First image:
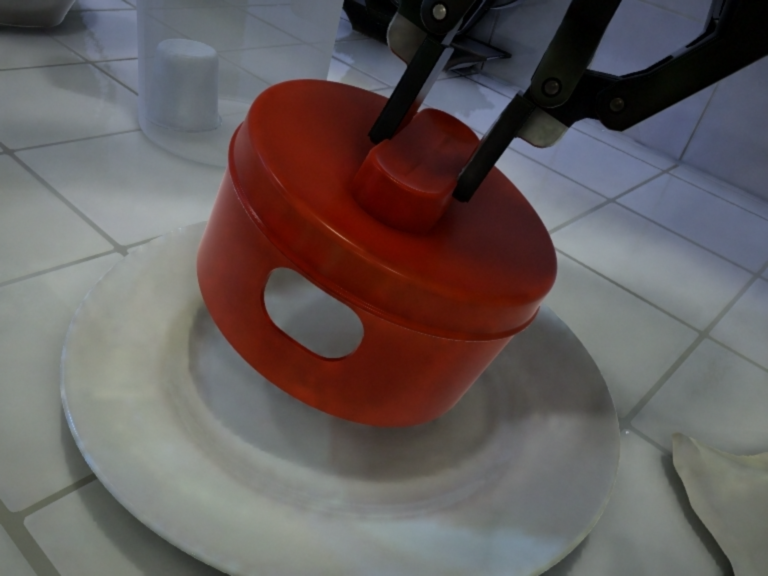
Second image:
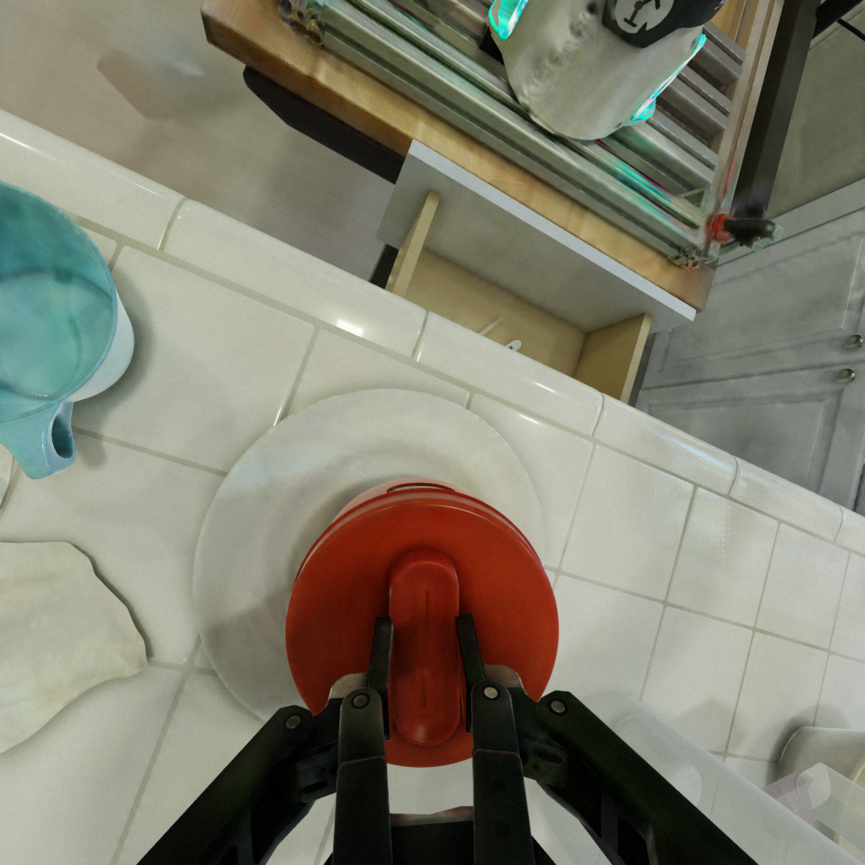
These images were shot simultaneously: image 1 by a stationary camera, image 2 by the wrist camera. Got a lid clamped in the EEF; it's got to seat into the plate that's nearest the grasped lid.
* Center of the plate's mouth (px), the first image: (352, 348)
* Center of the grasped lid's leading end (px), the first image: (343, 301)
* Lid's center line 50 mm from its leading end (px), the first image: (402, 203)
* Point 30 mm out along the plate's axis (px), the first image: (367, 287)
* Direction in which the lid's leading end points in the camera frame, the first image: [-0.45, 0.71, 0.55]
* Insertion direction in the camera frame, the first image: [-0.22, 0.80, 0.56]
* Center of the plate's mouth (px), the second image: (396, 562)
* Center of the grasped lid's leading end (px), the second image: (418, 580)
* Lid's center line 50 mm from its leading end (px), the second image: (422, 624)
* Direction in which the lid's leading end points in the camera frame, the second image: [-0.07, -0.04, 1.00]
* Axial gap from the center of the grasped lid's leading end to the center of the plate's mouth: 14.5 mm
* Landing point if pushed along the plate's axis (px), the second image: (411, 572)
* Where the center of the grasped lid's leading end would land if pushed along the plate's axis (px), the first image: (337, 329)
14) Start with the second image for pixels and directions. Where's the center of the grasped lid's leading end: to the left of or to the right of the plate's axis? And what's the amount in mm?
Right, 9.8 mm
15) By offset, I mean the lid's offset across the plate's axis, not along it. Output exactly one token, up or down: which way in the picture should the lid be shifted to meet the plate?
up
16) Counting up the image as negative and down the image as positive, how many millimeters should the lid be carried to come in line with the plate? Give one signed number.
-6.8 mm
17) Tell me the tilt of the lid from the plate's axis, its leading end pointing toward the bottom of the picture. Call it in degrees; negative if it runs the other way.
-3
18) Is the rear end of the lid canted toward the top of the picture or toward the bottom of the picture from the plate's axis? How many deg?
Down, 3 deg
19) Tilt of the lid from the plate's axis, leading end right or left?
Right
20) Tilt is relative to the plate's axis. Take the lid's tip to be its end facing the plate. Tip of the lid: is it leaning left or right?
Right.
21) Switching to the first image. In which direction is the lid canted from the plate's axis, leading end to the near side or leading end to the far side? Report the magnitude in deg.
Far side, 1 deg
